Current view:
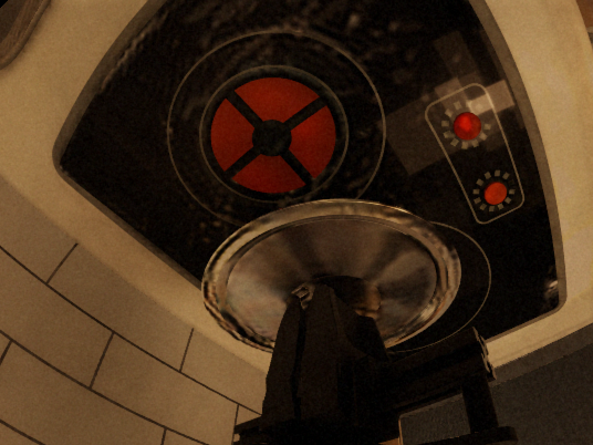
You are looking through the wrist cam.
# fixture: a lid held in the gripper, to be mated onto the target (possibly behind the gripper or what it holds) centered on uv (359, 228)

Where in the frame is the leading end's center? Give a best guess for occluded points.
[333, 298]
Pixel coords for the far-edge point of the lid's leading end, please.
[340, 347]
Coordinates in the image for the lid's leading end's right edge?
[439, 287]
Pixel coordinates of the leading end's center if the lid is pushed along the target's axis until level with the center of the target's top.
[332, 239]
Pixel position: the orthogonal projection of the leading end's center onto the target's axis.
[367, 286]
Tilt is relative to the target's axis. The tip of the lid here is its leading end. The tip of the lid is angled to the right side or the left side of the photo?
It is angled to the left side.
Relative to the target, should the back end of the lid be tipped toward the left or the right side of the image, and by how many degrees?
Toward the left side, 3 degrees
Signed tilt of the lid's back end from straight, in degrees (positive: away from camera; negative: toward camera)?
+10°
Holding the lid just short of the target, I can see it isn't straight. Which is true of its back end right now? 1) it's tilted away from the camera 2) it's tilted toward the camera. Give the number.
1
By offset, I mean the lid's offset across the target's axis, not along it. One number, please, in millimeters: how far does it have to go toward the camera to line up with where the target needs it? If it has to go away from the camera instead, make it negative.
+5 mm
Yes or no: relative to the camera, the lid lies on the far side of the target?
Yes
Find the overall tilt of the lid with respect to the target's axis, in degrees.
10°
